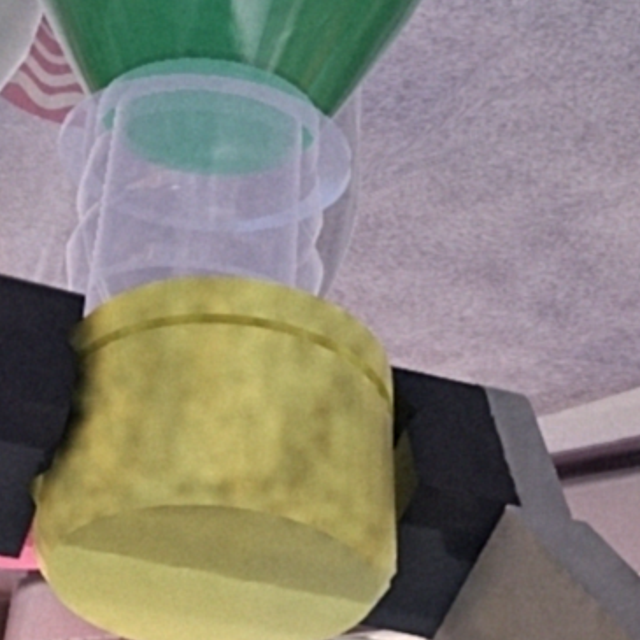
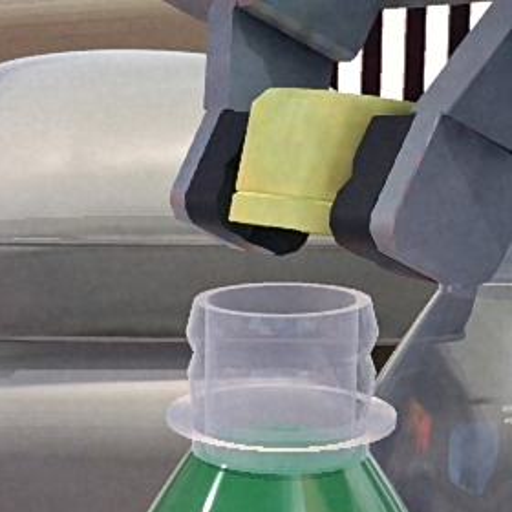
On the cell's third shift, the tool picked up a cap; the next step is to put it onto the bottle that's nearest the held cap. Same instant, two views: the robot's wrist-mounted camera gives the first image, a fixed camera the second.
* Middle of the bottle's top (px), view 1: (190, 310)
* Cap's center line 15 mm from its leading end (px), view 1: (215, 534)
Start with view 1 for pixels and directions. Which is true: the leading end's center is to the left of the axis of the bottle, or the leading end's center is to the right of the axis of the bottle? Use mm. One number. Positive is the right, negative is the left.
4.3
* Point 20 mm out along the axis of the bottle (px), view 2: (283, 162)
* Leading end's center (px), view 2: (337, 236)
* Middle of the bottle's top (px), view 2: (281, 299)
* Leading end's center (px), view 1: (227, 378)
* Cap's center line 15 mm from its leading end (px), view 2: (356, 133)
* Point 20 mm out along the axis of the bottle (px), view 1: (169, 514)
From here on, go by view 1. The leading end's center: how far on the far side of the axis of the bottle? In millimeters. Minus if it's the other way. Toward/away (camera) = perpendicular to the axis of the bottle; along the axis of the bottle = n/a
-6.5
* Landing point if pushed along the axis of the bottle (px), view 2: (335, 296)
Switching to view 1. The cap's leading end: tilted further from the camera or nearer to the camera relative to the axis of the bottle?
Further
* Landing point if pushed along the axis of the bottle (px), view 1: (234, 288)
